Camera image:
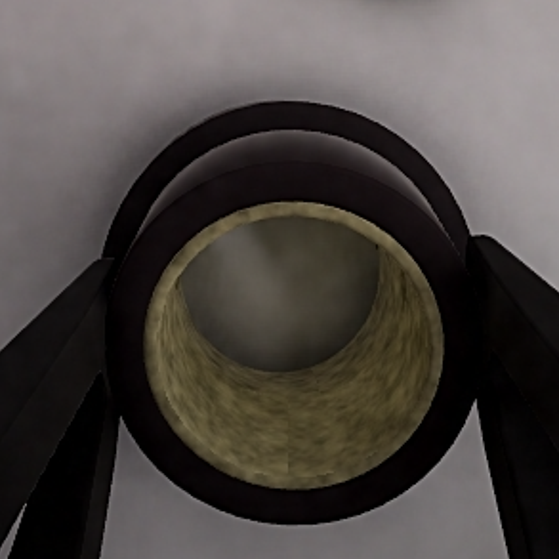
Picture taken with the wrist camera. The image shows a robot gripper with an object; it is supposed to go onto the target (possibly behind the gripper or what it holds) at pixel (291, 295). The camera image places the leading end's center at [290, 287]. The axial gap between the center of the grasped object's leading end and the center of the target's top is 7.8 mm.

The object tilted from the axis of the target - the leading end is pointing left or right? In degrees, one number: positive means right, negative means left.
+5.1
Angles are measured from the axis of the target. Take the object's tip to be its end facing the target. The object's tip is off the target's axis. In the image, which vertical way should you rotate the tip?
Down
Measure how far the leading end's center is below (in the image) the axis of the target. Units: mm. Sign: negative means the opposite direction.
-3.2
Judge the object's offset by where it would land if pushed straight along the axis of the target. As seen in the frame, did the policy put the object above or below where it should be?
Above
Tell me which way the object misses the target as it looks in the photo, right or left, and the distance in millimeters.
Left, 0.9 millimeters
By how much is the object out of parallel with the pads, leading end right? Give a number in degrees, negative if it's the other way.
-0.5
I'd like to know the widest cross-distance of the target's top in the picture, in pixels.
398 px
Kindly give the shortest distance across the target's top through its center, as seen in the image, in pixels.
384 px
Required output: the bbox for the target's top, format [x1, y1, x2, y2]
[96, 102, 480, 495]
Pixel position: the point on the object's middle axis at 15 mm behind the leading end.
[292, 334]
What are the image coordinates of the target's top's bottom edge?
[292, 498]
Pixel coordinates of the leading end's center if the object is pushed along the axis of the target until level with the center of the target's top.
[285, 275]
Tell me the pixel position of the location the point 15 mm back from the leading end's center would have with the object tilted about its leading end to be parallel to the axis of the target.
[302, 314]
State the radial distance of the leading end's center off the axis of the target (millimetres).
3.3 mm
